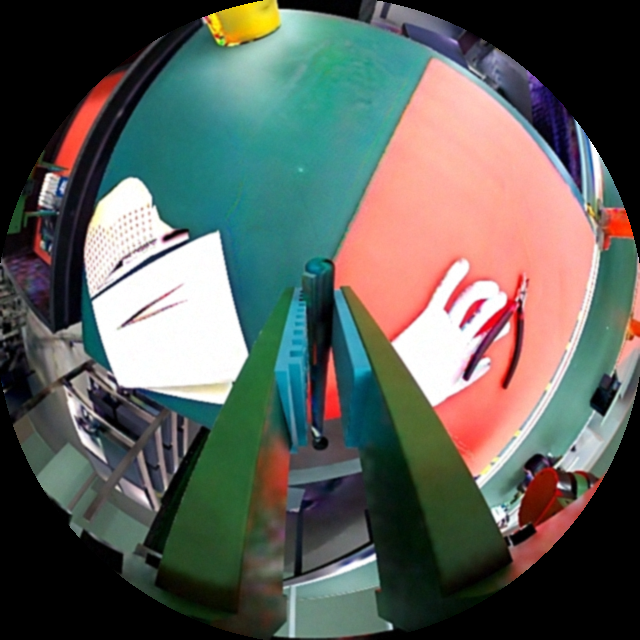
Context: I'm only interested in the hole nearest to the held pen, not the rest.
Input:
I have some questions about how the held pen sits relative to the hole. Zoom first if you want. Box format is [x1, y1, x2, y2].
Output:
[270, 400, 370, 500]
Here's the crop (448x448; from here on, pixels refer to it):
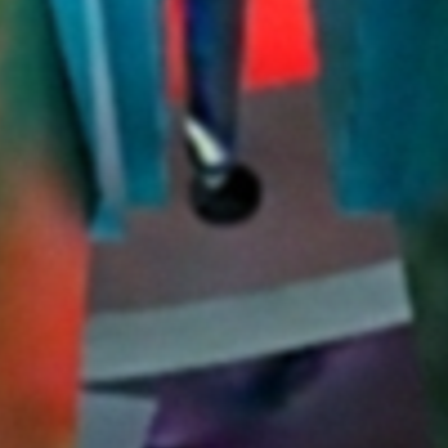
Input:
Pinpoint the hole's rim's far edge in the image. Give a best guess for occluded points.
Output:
(223, 160)
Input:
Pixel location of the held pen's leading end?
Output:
(212, 183)
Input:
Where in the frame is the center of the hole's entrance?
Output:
(224, 192)
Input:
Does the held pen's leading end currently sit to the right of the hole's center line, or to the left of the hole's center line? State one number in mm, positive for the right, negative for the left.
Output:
-1.9
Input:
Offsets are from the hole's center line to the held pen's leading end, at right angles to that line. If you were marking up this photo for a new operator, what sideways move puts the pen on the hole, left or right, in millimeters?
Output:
Right, 1.9 mm
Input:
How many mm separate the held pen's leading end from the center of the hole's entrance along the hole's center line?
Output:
4.1 mm
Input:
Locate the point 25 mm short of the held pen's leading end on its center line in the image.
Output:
(213, 132)
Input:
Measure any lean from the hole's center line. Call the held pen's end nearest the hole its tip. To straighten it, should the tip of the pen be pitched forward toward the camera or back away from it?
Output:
The tip should be pitched forward toward the camera.
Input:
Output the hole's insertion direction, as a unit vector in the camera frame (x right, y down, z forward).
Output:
[0.01, 0.84, 0.55]
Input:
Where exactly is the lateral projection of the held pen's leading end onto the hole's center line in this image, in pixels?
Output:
(224, 183)
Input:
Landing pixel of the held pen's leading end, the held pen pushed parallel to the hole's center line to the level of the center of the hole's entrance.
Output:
(213, 193)
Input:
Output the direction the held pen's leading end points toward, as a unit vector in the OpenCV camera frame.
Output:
[-0.01, 0.76, 0.65]
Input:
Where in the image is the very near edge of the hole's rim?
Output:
(225, 225)
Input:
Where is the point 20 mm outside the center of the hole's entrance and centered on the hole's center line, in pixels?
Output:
(223, 140)
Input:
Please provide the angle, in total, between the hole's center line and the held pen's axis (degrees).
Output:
7
